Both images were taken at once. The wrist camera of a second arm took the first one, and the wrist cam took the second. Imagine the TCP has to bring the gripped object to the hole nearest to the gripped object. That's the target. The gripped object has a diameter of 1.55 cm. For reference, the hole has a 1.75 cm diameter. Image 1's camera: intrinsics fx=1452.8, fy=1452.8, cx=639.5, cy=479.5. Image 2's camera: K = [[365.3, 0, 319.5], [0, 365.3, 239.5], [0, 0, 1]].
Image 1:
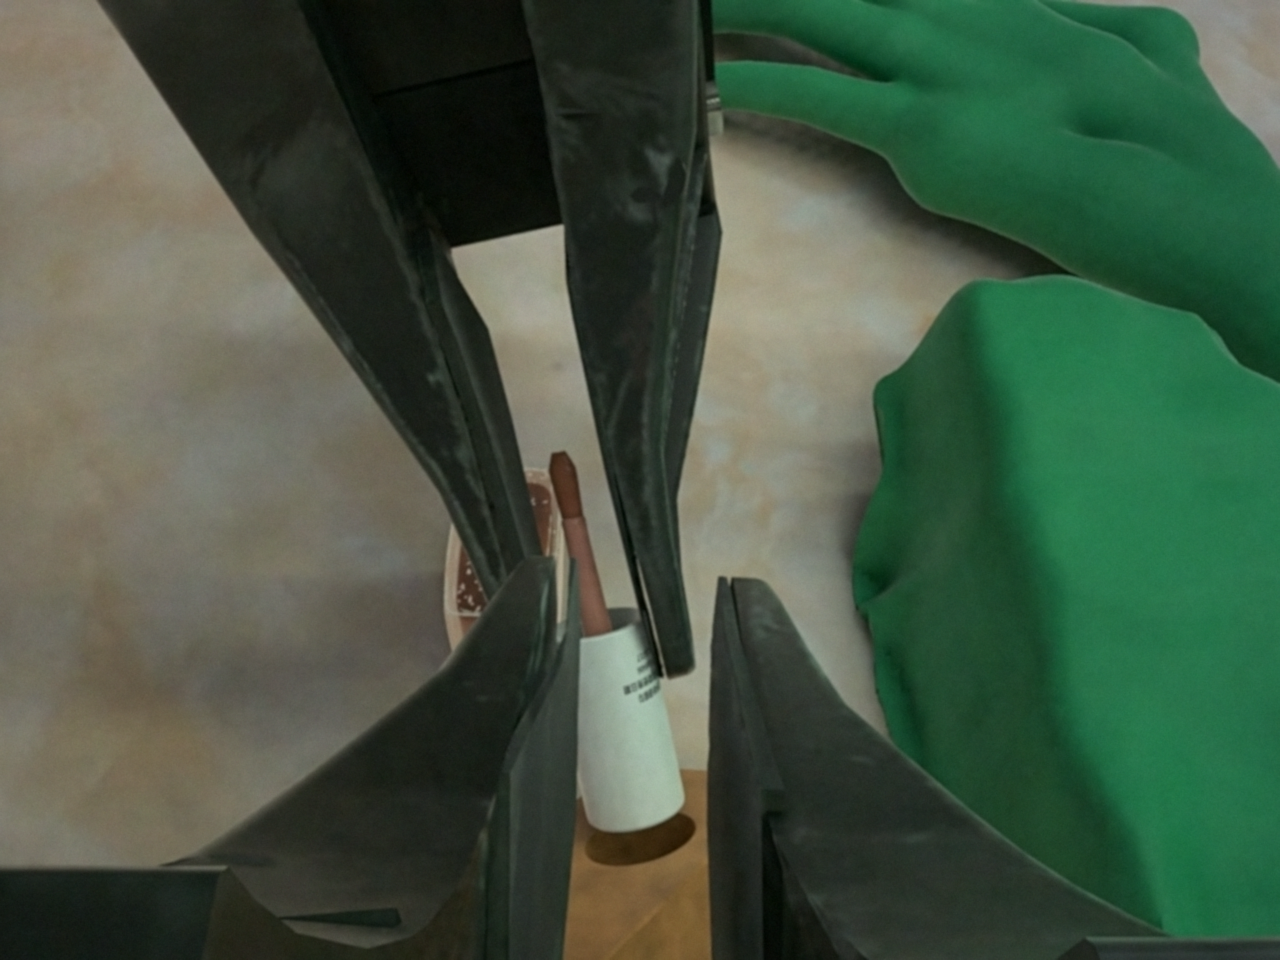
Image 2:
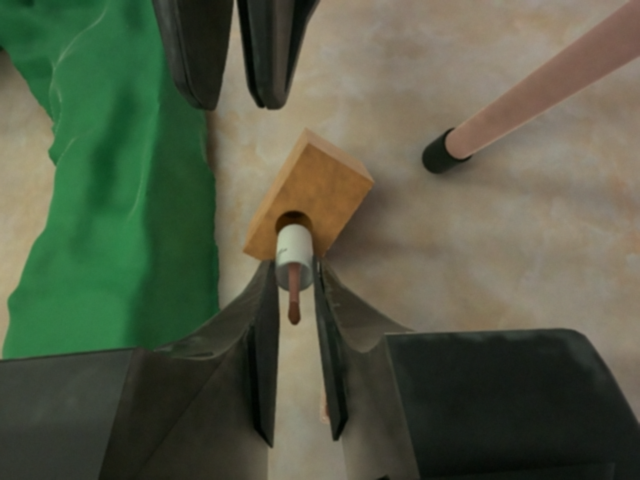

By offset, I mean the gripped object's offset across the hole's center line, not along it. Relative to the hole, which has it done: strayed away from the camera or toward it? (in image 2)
away
